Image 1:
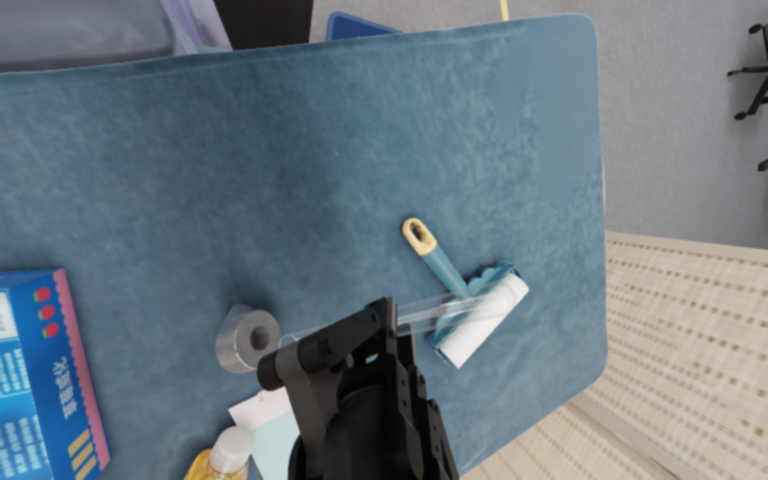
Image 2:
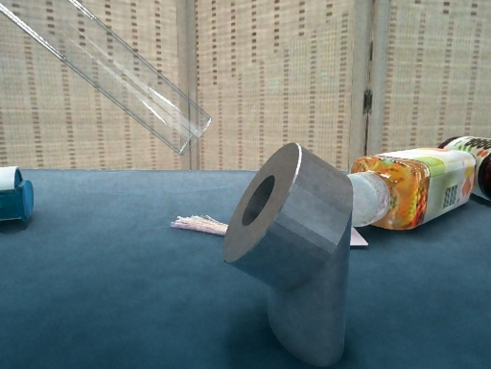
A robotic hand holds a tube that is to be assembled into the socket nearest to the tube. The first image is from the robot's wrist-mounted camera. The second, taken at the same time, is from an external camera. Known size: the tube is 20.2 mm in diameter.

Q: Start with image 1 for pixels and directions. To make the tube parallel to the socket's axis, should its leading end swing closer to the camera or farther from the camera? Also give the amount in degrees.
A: closer, 10°
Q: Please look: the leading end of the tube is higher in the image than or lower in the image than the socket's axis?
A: lower
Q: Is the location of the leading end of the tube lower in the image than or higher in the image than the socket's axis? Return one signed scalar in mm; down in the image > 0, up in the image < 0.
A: 13.6
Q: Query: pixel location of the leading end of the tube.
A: (288, 345)
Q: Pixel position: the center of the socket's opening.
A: (260, 337)
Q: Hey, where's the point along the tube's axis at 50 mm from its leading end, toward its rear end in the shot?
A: (327, 337)
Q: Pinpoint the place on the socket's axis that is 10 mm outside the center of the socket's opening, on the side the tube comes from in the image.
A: (267, 335)
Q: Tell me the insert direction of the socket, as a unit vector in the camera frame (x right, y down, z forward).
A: [-0.90, 0.33, 0.30]
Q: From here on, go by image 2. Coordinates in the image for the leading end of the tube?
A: (196, 137)
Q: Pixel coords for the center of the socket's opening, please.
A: (257, 200)
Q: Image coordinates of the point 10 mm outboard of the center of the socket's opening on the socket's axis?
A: (236, 187)
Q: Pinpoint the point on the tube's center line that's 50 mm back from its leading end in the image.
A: (89, 47)
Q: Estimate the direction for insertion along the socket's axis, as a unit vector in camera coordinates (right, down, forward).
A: [0.84, 0.50, 0.23]
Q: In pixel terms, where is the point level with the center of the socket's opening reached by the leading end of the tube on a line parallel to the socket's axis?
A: (263, 178)
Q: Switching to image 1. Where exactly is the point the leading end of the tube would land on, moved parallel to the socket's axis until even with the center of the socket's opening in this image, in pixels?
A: (261, 352)
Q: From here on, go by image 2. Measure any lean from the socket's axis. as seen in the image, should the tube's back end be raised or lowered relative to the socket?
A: it should be lowered.
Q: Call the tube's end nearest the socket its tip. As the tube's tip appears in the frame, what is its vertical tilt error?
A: Tip tilted down
